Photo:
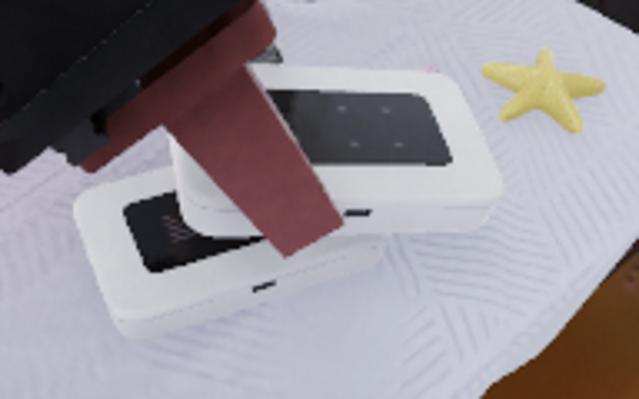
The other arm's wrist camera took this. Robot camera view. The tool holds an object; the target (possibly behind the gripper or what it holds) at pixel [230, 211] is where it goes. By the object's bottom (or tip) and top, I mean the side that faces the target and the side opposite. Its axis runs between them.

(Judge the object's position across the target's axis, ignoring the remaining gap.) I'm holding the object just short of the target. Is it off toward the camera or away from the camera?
It's off away from the camera.
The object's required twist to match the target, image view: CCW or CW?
CCW
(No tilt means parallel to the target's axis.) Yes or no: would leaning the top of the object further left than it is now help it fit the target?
yes
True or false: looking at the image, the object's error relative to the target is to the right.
True
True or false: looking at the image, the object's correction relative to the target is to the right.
False
